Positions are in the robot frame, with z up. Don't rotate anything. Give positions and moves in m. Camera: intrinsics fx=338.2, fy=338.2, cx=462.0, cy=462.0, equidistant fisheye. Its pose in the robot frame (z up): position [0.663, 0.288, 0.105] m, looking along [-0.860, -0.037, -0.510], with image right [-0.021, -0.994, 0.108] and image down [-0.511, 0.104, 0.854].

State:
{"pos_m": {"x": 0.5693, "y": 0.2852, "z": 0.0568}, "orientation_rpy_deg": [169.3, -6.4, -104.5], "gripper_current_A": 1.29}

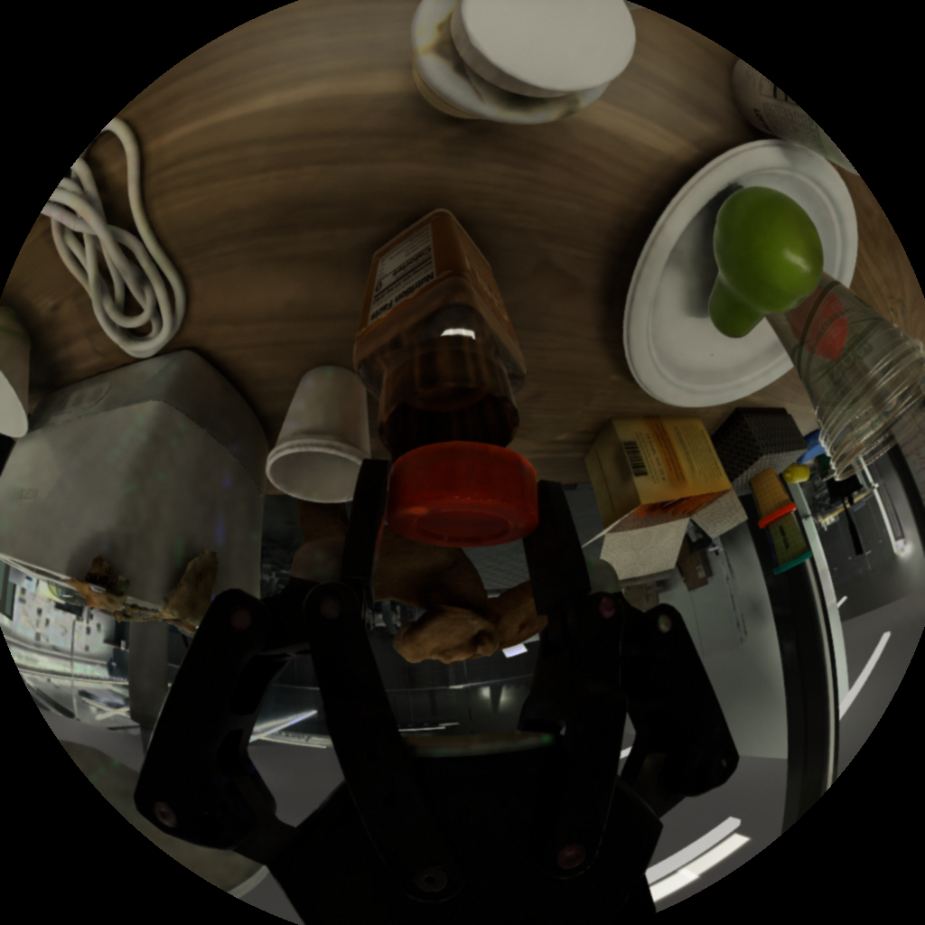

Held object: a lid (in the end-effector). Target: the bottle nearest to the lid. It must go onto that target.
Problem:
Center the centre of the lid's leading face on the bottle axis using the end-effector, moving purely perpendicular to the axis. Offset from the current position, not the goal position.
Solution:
{"x": 0.0190, "y": 0.0027, "z": 0.0000}
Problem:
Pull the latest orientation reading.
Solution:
[169.3, -6.4, -104.5]
